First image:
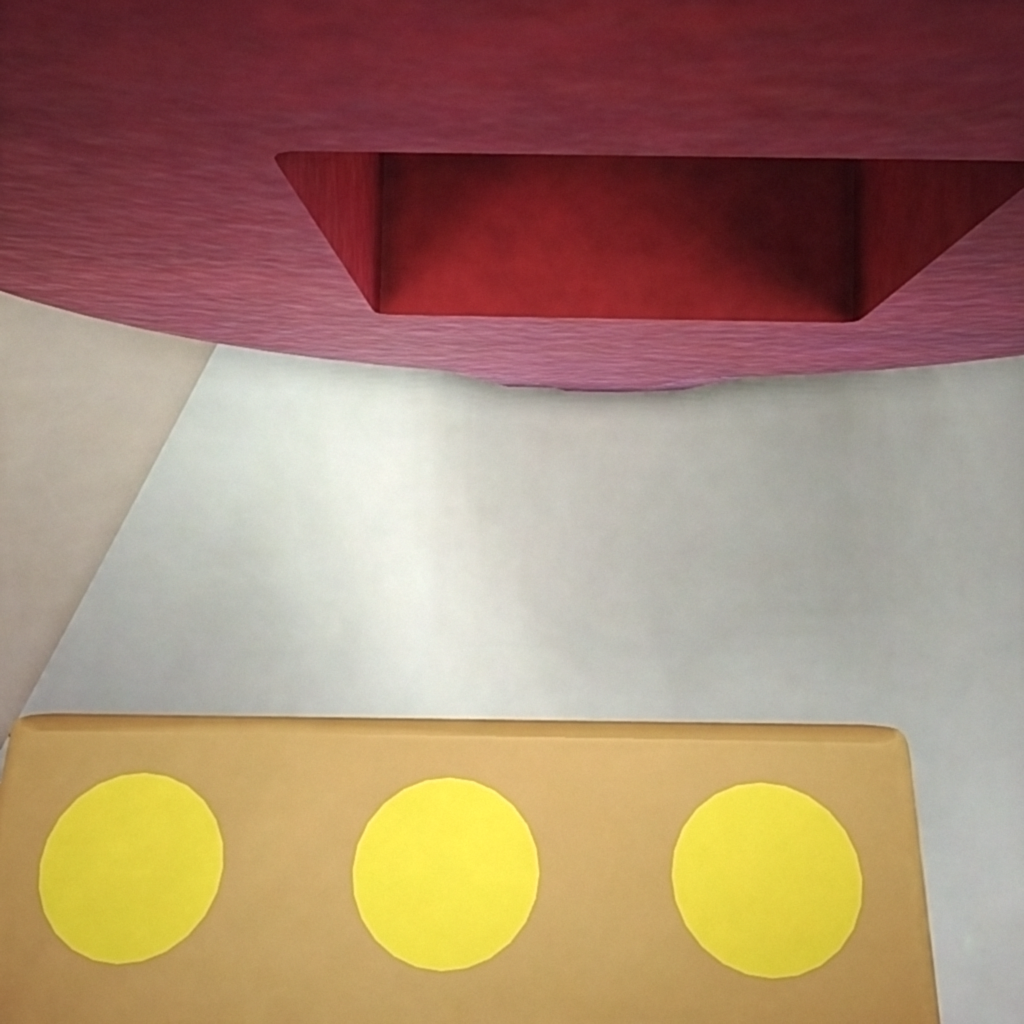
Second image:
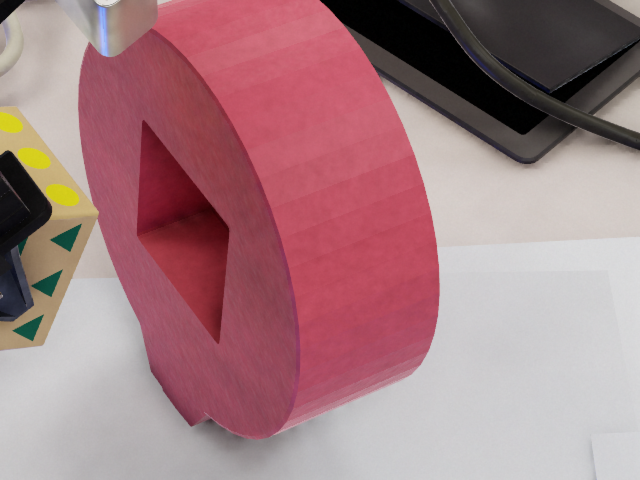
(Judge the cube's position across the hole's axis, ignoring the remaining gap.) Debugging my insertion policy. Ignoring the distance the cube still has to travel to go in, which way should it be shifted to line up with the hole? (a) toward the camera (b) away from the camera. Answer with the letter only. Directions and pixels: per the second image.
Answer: b
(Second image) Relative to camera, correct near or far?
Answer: Far
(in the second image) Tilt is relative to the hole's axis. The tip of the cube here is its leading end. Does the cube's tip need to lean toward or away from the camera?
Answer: It needs to lean toward the camera.
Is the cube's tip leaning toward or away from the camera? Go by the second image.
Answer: It's leaning away from the camera.
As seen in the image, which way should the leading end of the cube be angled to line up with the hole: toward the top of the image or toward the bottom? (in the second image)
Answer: top
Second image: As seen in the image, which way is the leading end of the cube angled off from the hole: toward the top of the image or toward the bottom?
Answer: bottom
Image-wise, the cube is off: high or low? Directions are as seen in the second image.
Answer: High
